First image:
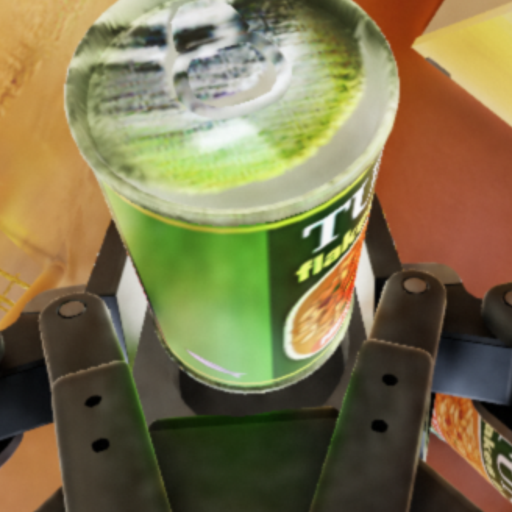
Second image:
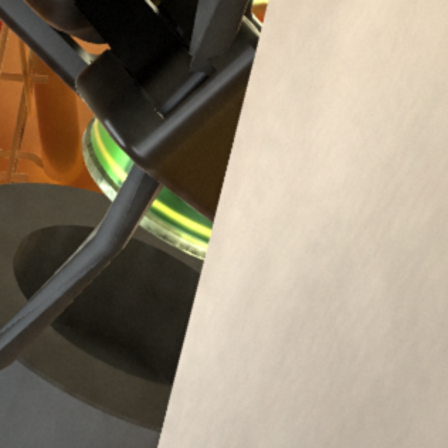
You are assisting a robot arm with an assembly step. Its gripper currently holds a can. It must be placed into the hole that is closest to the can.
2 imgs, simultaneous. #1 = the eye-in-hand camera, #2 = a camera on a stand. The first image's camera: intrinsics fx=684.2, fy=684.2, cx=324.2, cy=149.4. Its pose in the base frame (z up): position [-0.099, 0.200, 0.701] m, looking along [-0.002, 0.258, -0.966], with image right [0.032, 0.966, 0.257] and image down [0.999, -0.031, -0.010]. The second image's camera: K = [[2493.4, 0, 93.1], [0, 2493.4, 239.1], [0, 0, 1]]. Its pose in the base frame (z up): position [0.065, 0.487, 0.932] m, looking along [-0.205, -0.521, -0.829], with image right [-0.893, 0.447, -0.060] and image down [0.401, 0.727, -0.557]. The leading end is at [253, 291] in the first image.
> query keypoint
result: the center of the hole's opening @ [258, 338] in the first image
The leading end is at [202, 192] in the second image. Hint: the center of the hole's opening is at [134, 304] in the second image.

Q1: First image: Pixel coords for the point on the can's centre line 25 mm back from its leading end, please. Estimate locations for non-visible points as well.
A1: [249, 249]
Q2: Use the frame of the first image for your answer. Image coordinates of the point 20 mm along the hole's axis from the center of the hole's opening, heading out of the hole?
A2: [254, 313]
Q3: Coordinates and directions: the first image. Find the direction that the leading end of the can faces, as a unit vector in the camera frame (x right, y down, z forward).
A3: [-0.05, 0.57, 0.82]
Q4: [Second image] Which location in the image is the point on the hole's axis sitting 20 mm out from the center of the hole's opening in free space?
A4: [173, 226]
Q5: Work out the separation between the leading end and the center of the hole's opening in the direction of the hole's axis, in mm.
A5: 29.0 mm
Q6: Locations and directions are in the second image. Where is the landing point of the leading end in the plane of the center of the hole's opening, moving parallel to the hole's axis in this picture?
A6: [145, 305]
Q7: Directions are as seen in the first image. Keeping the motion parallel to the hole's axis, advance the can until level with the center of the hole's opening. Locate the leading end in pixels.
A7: [258, 330]
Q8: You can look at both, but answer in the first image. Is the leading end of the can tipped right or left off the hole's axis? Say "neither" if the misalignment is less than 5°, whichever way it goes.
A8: neither
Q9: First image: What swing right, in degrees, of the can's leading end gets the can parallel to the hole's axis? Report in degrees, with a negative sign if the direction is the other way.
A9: 1
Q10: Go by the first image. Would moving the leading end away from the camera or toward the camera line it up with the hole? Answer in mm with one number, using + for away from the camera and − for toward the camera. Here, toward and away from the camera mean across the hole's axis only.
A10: -2.6
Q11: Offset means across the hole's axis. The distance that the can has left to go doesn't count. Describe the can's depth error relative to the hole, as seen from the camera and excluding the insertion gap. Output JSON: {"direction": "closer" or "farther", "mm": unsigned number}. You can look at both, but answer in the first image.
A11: {"direction": "farther", "mm": 2.6}
